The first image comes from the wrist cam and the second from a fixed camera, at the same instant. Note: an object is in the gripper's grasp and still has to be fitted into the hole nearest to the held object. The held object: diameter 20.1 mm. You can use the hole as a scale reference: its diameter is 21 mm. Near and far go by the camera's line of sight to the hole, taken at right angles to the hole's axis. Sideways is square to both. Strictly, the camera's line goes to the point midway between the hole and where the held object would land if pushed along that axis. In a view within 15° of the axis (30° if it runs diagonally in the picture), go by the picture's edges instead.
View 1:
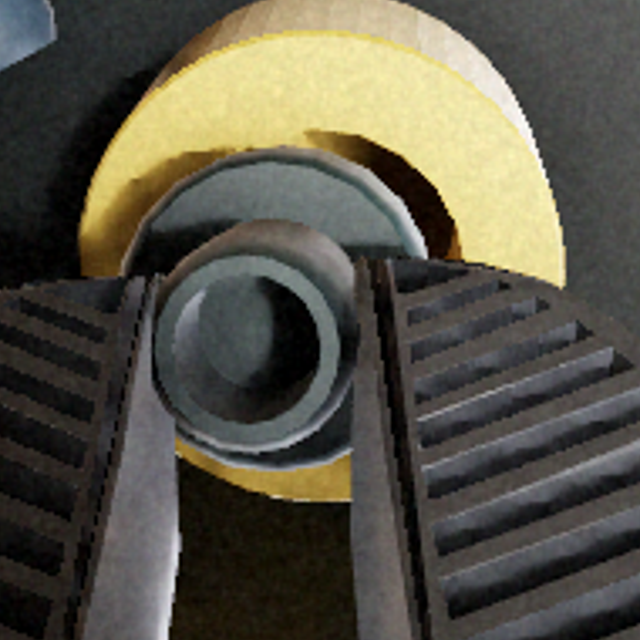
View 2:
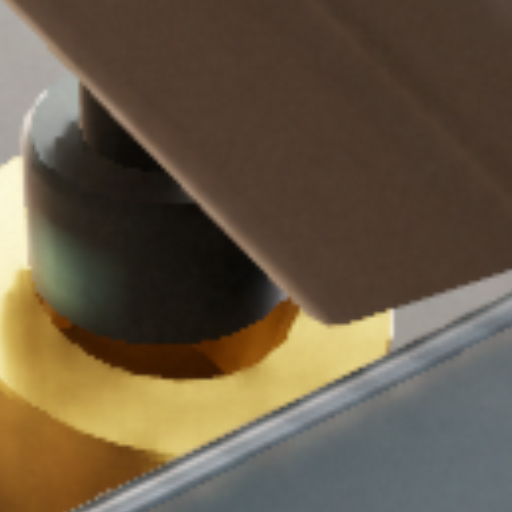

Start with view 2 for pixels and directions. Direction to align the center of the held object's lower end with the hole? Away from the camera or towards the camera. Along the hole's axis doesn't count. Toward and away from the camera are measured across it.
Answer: away

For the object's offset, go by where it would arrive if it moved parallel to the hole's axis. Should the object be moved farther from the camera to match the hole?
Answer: Yes

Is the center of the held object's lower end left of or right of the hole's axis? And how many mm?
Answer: left, 0.5 mm

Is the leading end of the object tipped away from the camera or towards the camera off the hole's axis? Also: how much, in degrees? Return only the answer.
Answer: towards, 3°

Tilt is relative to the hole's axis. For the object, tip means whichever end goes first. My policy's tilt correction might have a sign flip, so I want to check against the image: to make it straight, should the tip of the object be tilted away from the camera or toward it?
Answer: The tip should be tilted away from the camera.

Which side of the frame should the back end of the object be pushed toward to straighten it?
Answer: Right
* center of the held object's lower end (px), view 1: [288, 288]
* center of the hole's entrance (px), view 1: [318, 272]
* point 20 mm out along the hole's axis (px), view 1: [303, 366]
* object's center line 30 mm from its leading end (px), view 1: [248, 346]
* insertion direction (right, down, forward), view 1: [0.06, -0.13, 0.99]
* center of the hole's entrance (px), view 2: [164, 276]
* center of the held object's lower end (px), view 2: [161, 262]
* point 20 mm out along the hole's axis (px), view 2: [220, 91]
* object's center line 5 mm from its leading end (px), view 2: [162, 214]
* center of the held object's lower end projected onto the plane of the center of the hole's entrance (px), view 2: [152, 291]
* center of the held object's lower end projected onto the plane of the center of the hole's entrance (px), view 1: [291, 274]
